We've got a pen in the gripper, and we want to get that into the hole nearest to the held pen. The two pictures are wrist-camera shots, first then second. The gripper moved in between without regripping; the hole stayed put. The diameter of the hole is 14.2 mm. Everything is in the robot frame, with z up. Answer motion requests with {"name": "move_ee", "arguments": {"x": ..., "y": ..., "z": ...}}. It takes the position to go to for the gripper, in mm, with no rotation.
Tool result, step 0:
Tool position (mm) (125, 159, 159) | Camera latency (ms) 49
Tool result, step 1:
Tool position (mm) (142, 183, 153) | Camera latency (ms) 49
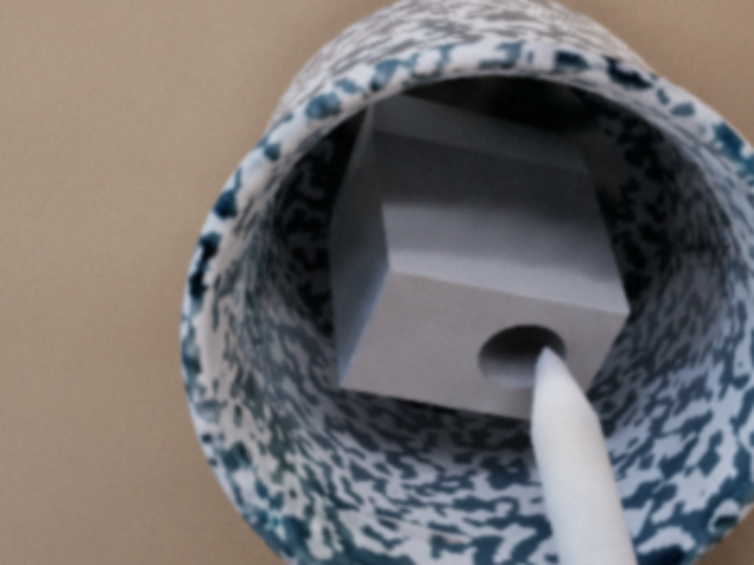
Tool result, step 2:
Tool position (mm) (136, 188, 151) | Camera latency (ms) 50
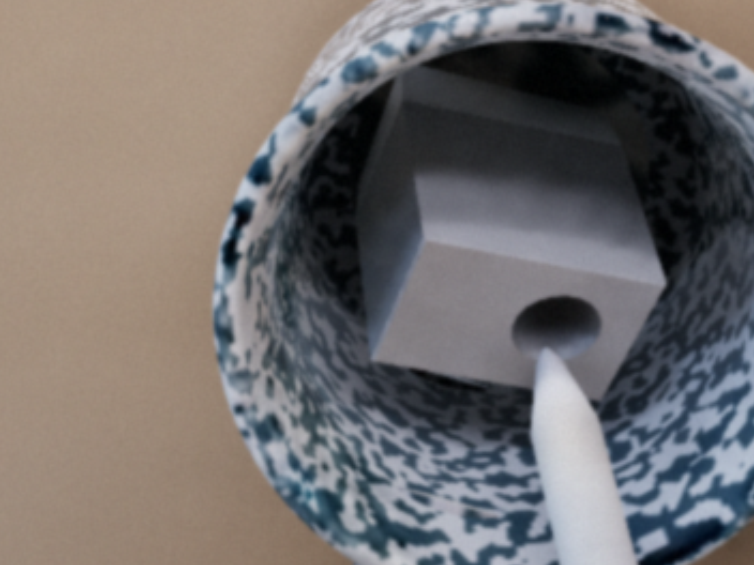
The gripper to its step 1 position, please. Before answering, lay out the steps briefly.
Now at (136, 188, 151)
Move by (6, -5, 2)
x: 136 + 6 = 142
y: 188 - 5 = 183
z: 151 + 2 = 153
So: {"name": "move_ee", "arguments": {"x": 142, "y": 183, "z": 153}}
